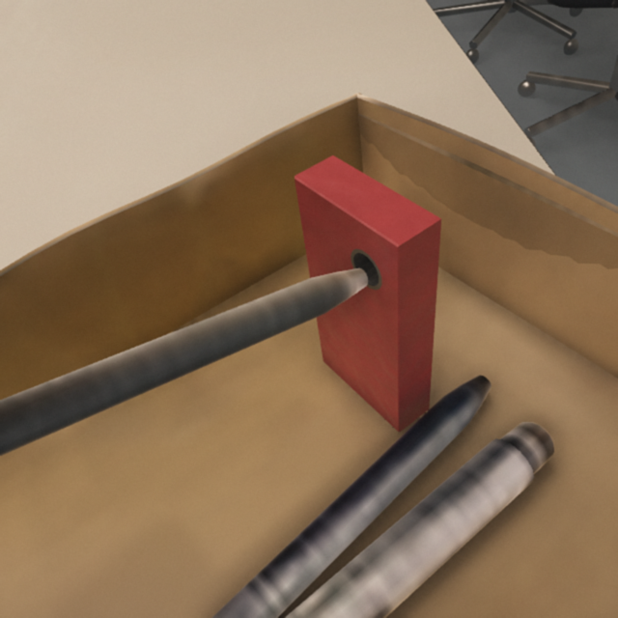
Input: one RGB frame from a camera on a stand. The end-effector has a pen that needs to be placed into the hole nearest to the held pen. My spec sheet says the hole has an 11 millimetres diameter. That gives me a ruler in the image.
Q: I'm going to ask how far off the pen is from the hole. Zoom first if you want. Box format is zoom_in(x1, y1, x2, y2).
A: zoom_in(270, 210, 410, 350)
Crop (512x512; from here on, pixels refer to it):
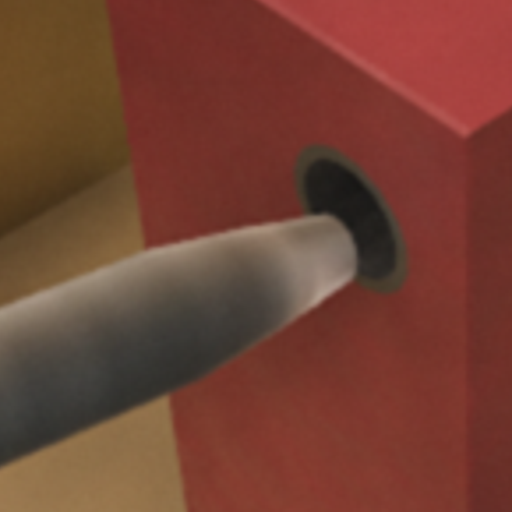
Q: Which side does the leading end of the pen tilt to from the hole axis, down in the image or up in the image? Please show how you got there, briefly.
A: Leading end at (333, 248)
20 mm back along its center line: (135, 330)
If it were straight, that would be at (138, 374)
The difference has a component of 38.3 px up in the image
At about 13.05 px/mm, that's 38.3 / 13.05 = 2.9 mm
Its tail end leans asin(2.9 / 20) = 8° that way, so its leading end points down in the image
Final answer: Down
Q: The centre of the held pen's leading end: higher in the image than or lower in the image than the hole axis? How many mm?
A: Lower, 1.2 mm
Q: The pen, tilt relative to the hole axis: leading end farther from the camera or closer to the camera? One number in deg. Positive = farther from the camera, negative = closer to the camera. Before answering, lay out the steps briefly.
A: If it were straight, the pen would be seen about 63° from end-on
It's seen about 54° from end-on
Its tail end leans 63 - 54 = 9° closer to the camera, so its leading end points farther from the camera
Final answer: 9
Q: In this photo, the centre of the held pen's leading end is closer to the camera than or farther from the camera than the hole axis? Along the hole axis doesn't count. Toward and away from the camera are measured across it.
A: Farther
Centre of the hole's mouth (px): (349, 219)
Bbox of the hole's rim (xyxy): [304, 157, 396, 280]
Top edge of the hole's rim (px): (311, 161)
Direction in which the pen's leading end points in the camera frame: [0.80, -0.34, 0.50]
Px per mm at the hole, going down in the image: 12.5
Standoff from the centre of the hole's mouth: 1.7 mm
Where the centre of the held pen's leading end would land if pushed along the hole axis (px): (349, 238)
